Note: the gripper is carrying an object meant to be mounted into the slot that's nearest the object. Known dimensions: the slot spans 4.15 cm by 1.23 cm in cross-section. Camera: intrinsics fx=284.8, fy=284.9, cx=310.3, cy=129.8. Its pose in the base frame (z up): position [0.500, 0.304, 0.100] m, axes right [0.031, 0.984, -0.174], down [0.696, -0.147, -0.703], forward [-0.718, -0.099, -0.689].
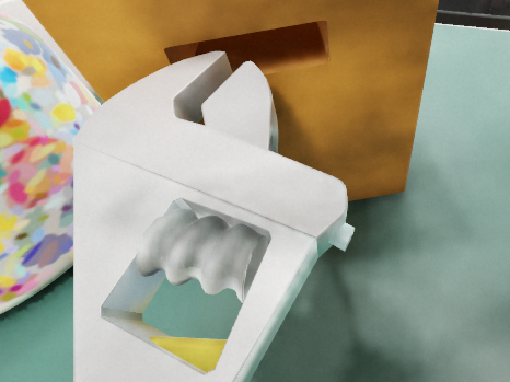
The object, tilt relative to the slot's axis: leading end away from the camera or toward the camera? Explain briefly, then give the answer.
If it were straight, the object would be seen about 32° from end-on
It's seen about 44° from end-on
Its rear end leans 44 - 32 = 12° away from the camera, so its leading end points toward the camera
Answer: Toward
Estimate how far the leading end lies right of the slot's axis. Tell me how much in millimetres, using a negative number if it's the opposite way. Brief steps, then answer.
Leading end at (219, 65), slot at (250, 56)
Gap along the axis ≈ 2.3 mm
Pushed straight in, it lands at (220, 61)
Its miss has a component of 29.0 px left
Scale that way ≈ 4.0 px/mm
Offset = 29.0 / 4.0 = 7.2 mm
Answer: -7.2
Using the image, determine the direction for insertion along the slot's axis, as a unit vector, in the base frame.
[-1.00, -0.09, 0.00]
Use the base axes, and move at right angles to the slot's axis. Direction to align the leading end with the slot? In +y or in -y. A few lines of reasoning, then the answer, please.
Move right ≈ 7.3 mm, along [-0.08, 0.88, -0.46]
Move away from the camera ≈ -3.2 mm, along [0.04, -0.46, -0.89]
y: 7.3 × 0.88 + -3.2 × -0.46 = 7.9 mm
Answer: +y
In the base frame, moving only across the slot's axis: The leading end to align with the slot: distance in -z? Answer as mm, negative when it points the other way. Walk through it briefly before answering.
Move right ≈ 7.3 mm, along [-0.08, 0.88, -0.46]
Move away from the camera ≈ -3.2 mm, along [0.04, -0.46, -0.89]
z: 7.3 × -0.46 + -3.2 × -0.89 = -0.5 mm
Answer: 0.5
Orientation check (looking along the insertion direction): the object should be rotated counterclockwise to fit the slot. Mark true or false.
True
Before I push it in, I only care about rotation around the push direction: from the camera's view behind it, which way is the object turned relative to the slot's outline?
Clockwise
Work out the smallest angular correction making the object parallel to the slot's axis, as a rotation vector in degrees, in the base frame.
[1, -8, 10]
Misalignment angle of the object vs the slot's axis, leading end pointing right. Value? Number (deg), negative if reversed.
5
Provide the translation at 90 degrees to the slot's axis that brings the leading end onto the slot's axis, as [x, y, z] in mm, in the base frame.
[-0.7, 7.9, -0.5]
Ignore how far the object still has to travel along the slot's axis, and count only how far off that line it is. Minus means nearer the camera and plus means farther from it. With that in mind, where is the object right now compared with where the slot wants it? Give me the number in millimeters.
+3.2 mm
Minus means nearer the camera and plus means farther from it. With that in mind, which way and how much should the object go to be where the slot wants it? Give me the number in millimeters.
-3.2 mm
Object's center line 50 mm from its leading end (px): (145, 287)
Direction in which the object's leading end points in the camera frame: [0.03, -0.80, 0.60]
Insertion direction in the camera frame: [-0.12, -0.68, 0.72]
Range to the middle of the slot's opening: 7.9 cm
